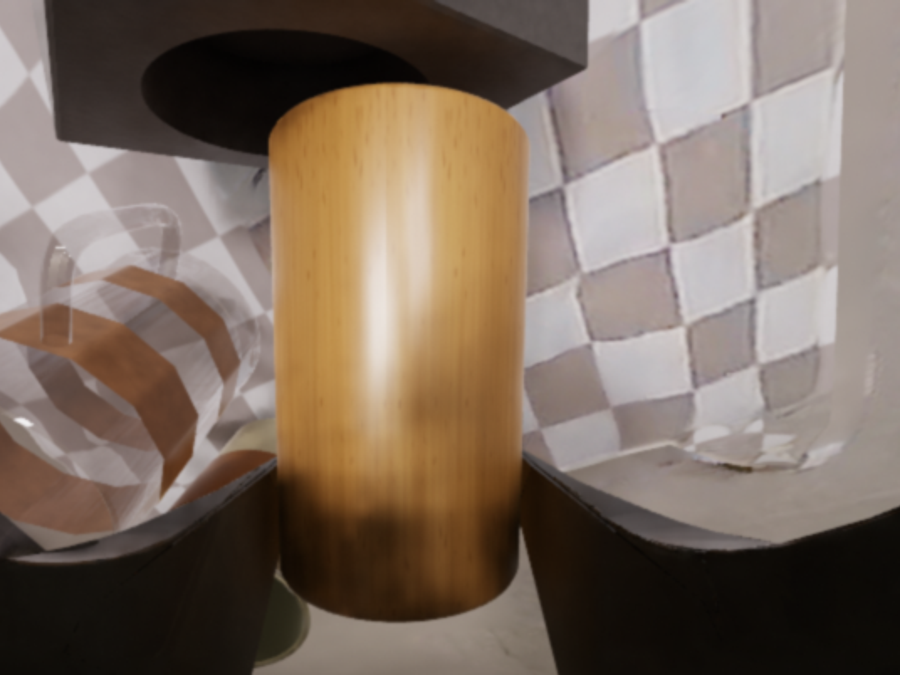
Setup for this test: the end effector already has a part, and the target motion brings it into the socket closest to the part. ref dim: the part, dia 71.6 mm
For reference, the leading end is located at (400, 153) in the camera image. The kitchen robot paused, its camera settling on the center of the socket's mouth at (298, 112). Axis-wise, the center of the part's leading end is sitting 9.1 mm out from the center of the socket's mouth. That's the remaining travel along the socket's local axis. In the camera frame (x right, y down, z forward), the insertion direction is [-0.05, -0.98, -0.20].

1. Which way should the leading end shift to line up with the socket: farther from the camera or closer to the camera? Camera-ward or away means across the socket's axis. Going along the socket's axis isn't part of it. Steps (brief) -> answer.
Leading end at (400, 153), socket at (298, 112)
Gap along the axis ≈ 9.1 mm
Pushed straight in, it lands at (398, 118)
Its miss has a component of 7.9 px farther from the camera
Scale that way ≈ 1.55 px/mm
Offset = 7.9 / 1.55 = 5.1 mm
Answer: closer
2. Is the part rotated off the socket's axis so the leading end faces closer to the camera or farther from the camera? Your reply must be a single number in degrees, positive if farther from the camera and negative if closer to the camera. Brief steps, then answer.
If it were straight, the part would be seen about 73° from end-on
It's seen about 67° from end-on
Its rear end leans 73 - 67 = 6° closer to the camera, so its leading end points farther from the camera
Answer: 6
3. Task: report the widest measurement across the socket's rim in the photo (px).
294 px
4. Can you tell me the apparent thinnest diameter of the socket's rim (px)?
127 px
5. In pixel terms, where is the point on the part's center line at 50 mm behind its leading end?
(400, 331)
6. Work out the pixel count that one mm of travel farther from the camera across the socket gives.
1.7
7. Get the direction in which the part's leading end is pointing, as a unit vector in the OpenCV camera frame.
[0.00, -1.00, -0.10]
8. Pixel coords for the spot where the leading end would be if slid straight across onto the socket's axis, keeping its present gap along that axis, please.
(301, 149)
